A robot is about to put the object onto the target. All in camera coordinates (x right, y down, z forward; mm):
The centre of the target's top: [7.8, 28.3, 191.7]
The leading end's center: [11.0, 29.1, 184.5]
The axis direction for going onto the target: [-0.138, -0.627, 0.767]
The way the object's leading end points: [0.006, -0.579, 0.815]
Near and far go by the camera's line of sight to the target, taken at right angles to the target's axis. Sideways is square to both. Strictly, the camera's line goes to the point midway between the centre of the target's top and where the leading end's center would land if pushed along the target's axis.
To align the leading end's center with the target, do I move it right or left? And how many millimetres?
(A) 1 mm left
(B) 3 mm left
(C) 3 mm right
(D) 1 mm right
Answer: B
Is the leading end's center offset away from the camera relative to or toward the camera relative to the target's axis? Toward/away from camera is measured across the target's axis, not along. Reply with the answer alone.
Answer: toward
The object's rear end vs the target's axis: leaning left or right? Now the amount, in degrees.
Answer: left, 7°
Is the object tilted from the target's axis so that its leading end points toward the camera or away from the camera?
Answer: away
